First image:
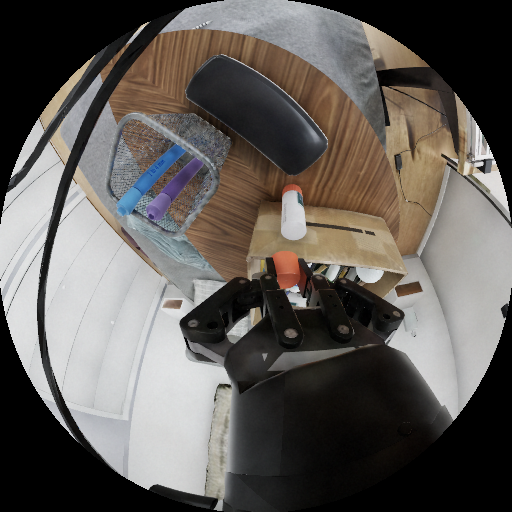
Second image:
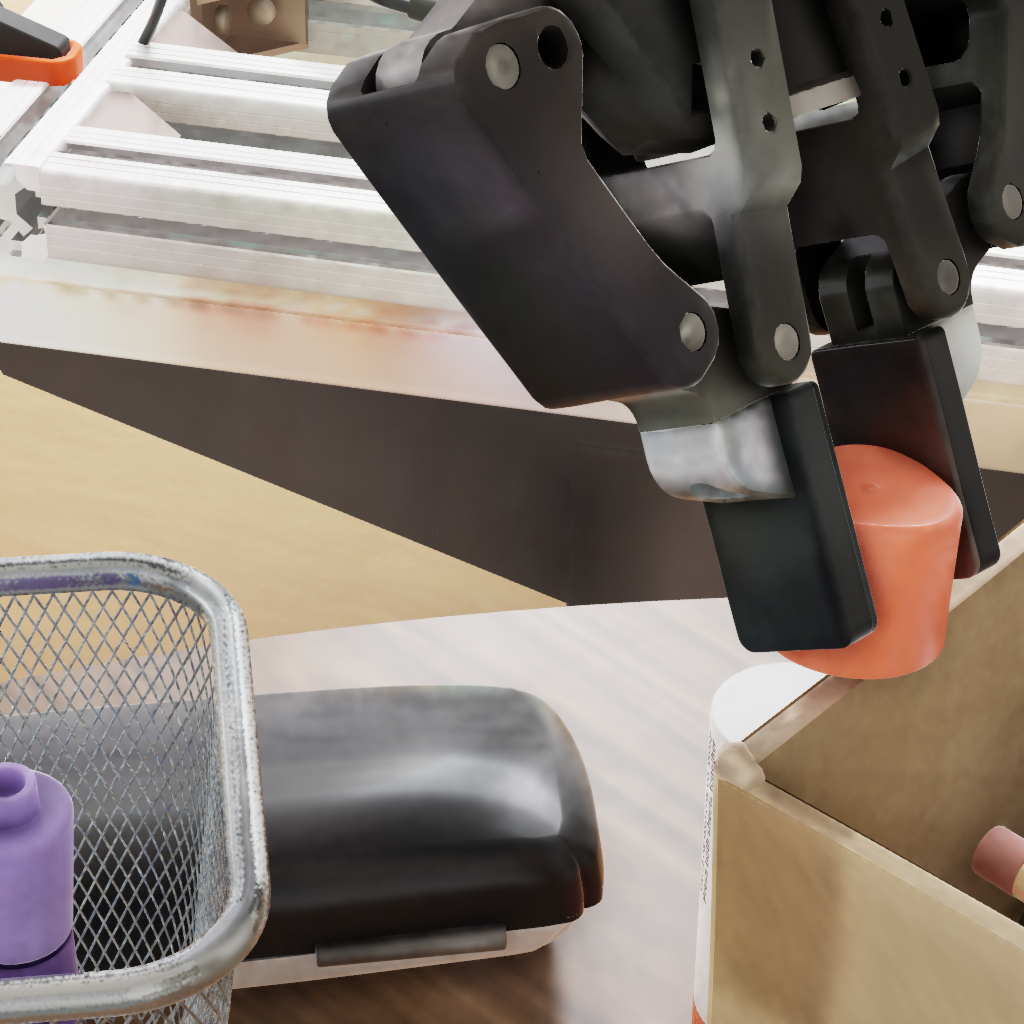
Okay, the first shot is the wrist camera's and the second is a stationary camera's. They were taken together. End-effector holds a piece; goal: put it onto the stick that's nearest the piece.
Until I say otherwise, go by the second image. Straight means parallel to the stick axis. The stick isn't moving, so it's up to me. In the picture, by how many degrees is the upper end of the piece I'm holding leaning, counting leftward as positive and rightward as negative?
-2.1°

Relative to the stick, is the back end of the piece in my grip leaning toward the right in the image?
Yes

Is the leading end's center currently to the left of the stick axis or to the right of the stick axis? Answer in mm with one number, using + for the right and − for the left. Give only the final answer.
7.7

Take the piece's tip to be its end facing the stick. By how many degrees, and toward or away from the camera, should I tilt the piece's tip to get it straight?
5.6 degrees, away from the camera.

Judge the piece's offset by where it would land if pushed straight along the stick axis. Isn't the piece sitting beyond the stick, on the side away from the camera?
No

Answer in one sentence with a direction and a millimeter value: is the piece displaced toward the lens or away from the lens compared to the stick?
It is displaced 14.3 mm toward the lens.
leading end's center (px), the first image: [284, 260]
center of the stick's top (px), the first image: [293, 231]
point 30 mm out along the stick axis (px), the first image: [294, 253]
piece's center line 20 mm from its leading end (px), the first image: [285, 277]
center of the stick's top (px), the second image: [793, 711]
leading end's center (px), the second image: [850, 630]
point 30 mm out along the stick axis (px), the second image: [805, 557]
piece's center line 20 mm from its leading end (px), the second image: [866, 513]
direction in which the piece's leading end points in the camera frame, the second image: [-0.06, 0.87, 0.49]
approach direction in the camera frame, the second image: [-0.01, 0.82, 0.57]
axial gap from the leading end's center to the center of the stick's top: 27.6 mm
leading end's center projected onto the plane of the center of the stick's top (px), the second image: [838, 773]
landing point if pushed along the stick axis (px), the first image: [284, 240]

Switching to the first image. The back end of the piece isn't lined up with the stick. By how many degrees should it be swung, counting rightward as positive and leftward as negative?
-6.0°

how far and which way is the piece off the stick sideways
9.3 mm left

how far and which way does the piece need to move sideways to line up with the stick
9.3 mm right
